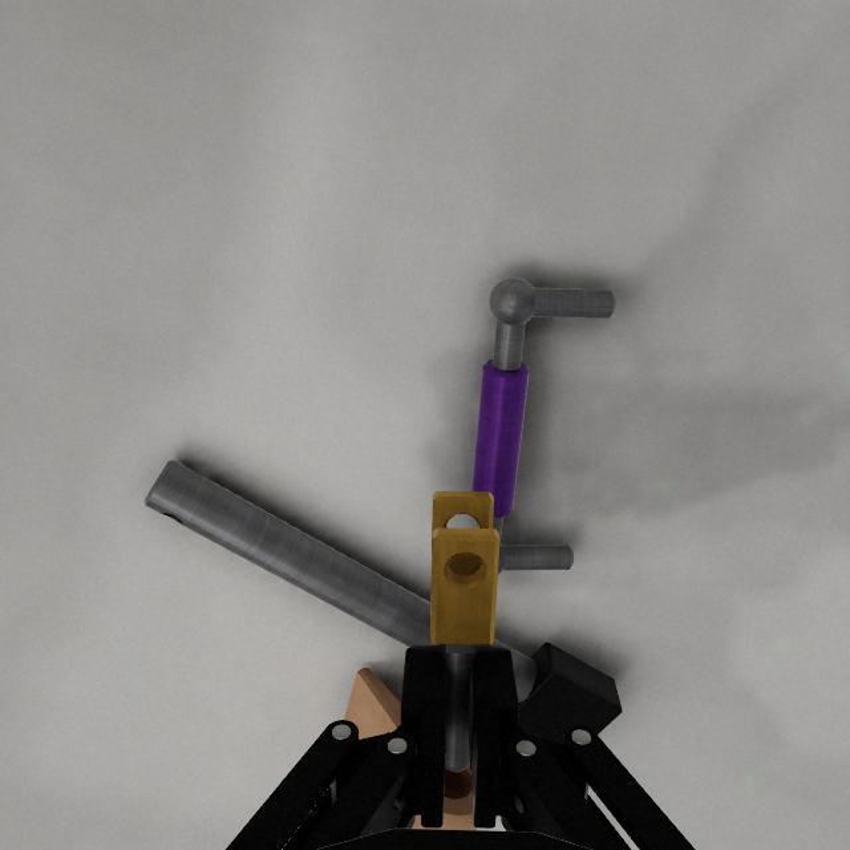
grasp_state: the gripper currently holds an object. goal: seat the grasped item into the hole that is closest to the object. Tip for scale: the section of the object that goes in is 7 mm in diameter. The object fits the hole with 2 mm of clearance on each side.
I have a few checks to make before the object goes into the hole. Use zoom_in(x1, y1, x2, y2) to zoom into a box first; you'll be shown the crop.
zoom_in(330, 600, 580, 850)
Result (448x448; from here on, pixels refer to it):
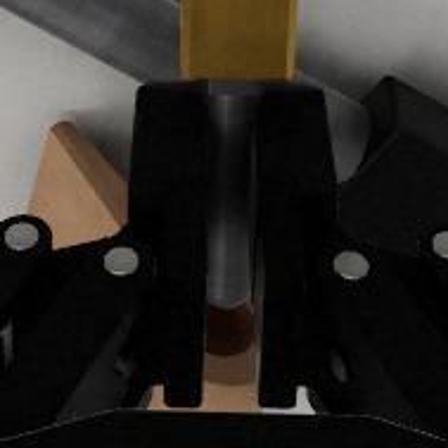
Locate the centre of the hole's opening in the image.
[216, 320]
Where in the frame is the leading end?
[224, 299]
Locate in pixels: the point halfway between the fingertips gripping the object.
[228, 106]
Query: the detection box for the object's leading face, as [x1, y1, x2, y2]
[200, 281, 247, 317]
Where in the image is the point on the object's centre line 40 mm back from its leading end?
[234, 22]
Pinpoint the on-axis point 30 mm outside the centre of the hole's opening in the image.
[278, 154]
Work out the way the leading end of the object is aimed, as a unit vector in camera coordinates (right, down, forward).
[-0.01, 0.92, 0.38]
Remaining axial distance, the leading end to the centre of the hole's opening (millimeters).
14.9 mm
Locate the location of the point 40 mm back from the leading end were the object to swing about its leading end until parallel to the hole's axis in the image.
[317, 48]
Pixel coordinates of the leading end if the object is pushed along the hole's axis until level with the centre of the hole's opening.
[194, 380]
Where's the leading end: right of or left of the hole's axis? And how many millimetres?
Left, 0.1 mm
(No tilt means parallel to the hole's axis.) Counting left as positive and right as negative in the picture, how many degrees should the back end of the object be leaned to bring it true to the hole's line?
-13.7°
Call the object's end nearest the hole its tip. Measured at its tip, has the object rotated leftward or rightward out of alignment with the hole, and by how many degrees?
Rightward, 13.7°
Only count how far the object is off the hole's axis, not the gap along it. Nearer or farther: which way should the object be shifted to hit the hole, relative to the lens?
Farther
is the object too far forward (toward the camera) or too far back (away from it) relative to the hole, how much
too far forward, 10.2 mm
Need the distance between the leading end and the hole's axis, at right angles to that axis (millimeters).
10.2 mm
